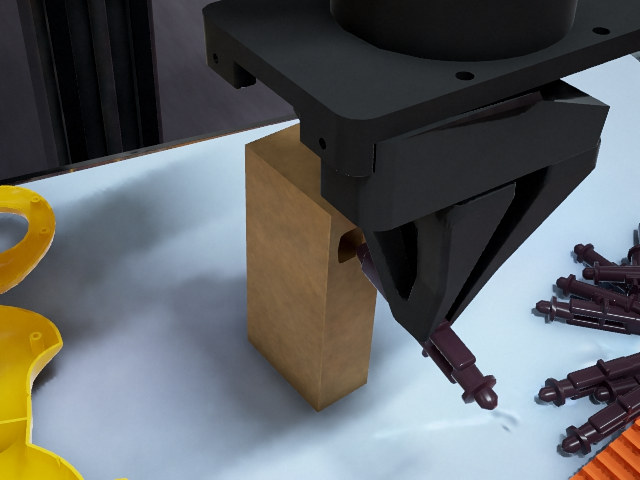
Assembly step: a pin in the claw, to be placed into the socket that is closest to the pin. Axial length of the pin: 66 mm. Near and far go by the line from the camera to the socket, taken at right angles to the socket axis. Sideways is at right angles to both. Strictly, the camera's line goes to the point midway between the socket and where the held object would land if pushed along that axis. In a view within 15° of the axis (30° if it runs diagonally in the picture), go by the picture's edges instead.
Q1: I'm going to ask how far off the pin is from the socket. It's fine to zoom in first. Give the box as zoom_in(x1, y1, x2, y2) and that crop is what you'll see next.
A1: zoom_in(300, 180, 400, 280)
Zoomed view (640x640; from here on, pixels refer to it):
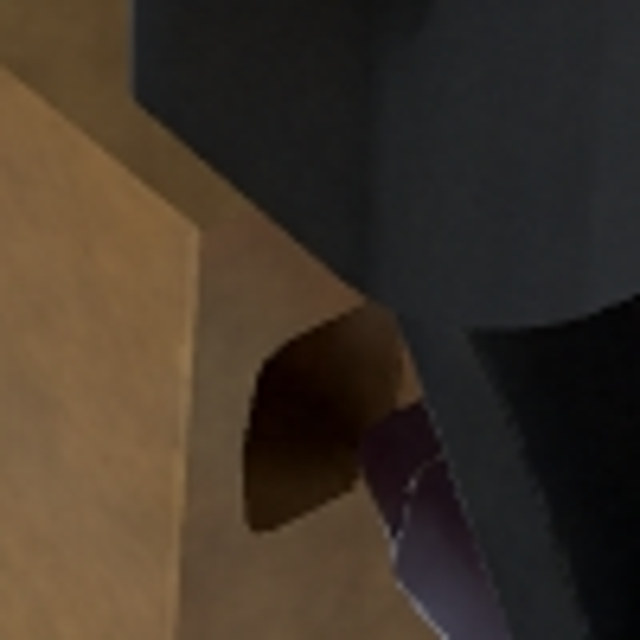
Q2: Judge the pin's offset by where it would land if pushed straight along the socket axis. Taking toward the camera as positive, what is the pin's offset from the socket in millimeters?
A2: 1 mm
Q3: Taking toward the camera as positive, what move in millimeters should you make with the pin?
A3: -1 mm
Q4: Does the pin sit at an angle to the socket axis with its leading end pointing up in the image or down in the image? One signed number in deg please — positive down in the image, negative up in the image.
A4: -9
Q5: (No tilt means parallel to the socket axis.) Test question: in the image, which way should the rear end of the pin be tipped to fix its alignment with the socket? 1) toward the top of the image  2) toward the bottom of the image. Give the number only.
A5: 1
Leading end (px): (399, 434)
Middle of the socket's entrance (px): (322, 415)
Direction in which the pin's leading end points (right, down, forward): [-0.54, -0.67, 0.51]
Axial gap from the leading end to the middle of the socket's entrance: 5 mm
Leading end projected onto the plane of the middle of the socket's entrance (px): (337, 383)
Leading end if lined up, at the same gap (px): (384, 467)
